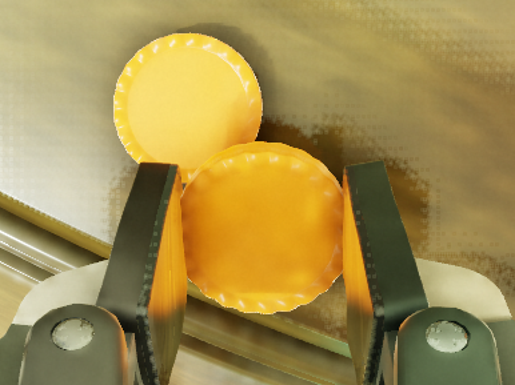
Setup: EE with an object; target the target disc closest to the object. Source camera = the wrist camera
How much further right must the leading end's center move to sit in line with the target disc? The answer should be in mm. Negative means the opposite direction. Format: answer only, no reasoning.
-16.3
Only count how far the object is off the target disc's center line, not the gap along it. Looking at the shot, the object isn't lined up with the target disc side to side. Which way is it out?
Right
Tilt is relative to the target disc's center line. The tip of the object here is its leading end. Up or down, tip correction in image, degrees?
Down 10.1°
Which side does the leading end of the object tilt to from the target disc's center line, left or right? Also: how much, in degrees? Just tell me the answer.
0.5° right
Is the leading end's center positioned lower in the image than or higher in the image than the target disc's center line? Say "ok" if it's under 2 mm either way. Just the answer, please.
lower
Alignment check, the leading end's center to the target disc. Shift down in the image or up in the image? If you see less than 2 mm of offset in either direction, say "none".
up
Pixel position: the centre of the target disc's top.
(185, 108)
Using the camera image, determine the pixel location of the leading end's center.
(263, 222)
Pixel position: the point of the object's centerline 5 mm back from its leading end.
(262, 234)
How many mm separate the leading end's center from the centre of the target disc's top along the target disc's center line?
Unclear when looking along the axis: about 8 to 22 mm. A look from the side would help.
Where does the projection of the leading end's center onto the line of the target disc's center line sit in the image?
(173, 113)
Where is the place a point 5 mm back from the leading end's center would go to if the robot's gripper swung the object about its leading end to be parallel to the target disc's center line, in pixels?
(262, 229)
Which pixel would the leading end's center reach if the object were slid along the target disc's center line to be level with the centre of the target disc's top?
(263, 204)
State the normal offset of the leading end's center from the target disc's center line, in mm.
26.0
